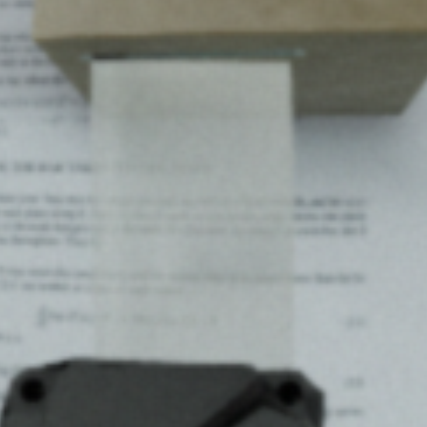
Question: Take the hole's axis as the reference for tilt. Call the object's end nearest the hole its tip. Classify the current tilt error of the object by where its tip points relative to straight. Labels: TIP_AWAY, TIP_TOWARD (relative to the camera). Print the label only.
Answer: TIP_TOWARD

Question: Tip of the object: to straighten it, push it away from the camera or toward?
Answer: Away
